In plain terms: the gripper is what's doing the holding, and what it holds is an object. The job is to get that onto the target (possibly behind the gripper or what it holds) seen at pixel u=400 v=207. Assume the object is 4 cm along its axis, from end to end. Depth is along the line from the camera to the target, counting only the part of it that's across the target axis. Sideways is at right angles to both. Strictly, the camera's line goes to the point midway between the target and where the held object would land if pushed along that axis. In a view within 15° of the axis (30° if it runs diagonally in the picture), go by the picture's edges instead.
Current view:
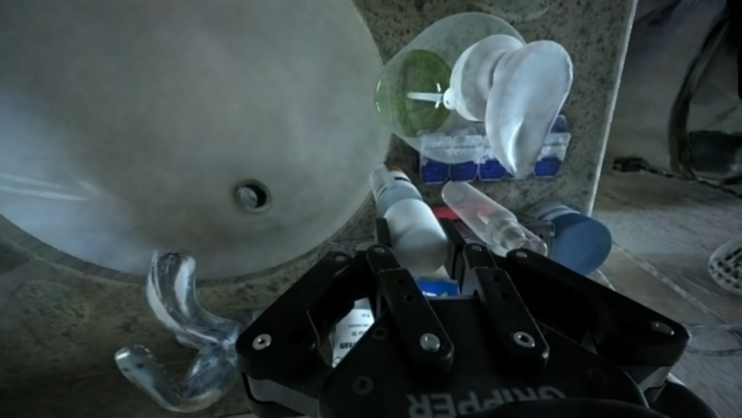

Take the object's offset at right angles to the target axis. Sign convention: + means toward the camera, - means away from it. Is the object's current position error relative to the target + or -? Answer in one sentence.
The error is -.
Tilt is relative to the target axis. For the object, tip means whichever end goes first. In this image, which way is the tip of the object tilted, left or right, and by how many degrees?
Right, 3 degrees
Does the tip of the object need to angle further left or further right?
Further left
